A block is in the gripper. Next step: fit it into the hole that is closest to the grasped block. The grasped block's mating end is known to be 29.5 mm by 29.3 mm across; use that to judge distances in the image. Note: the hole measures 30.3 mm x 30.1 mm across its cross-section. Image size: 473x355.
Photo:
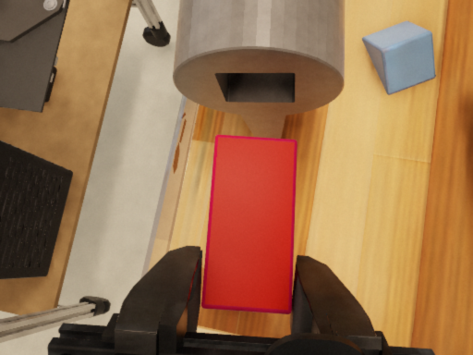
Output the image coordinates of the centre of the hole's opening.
(257, 88)
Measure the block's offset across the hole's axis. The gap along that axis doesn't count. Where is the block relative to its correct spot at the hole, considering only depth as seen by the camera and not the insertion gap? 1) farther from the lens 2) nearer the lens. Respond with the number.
2
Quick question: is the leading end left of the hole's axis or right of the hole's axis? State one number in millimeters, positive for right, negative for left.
0
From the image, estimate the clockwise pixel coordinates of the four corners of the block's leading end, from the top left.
(215, 133), (297, 138), (287, 161), (218, 156)
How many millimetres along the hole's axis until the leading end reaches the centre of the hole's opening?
26 mm
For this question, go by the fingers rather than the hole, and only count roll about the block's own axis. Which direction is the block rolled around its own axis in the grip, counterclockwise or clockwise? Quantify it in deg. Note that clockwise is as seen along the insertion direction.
0°
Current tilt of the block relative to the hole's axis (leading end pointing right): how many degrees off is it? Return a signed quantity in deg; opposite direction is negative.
0
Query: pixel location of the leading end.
(254, 148)
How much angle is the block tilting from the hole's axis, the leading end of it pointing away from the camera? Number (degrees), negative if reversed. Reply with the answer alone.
+3
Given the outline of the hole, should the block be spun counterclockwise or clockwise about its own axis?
counterclockwise
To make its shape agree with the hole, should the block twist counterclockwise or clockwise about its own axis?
counterclockwise
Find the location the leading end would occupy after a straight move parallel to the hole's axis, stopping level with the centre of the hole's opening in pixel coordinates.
(257, 86)
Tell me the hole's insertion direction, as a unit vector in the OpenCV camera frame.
[0.06, -0.98, 0.19]
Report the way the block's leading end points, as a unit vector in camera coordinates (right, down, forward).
[0.07, -0.97, 0.24]
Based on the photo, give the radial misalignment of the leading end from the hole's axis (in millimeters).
3
